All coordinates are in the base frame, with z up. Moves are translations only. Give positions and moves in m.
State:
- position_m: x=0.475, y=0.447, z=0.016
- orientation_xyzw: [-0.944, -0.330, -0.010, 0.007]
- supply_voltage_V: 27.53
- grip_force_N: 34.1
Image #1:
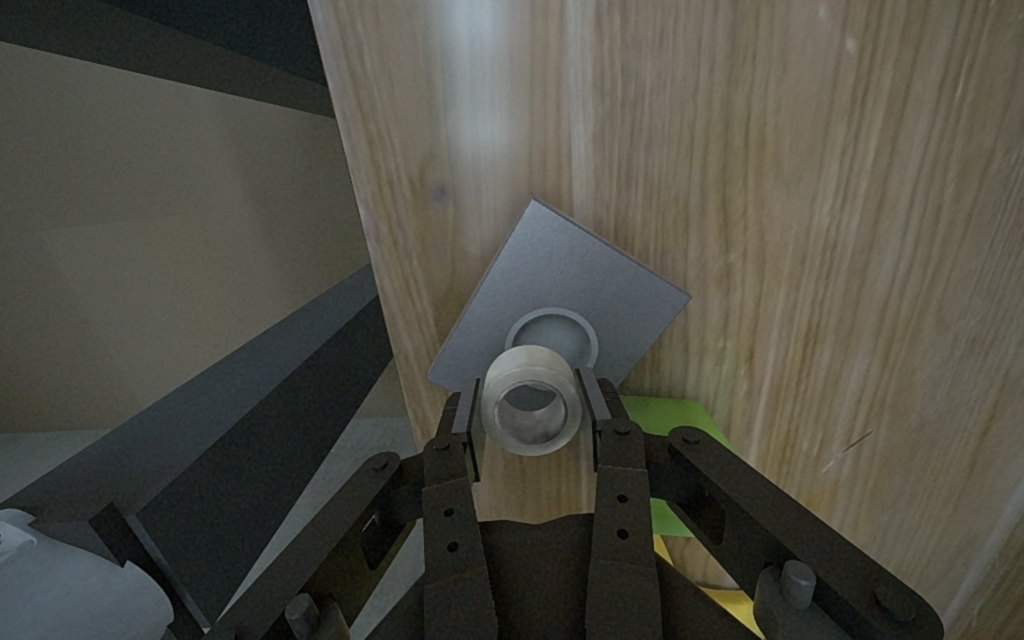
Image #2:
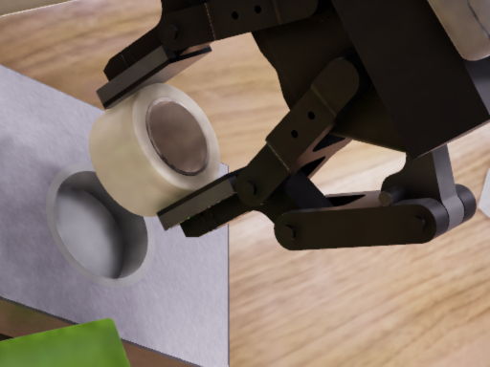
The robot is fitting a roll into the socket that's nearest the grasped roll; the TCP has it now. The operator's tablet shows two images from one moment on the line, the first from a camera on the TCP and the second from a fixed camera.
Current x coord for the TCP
0.475 m

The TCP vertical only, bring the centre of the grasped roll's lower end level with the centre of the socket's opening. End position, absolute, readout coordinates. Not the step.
x=0.475, y=0.447, z=-0.012

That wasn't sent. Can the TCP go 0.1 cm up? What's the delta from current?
x=0.000, y=0.000, z=0.001
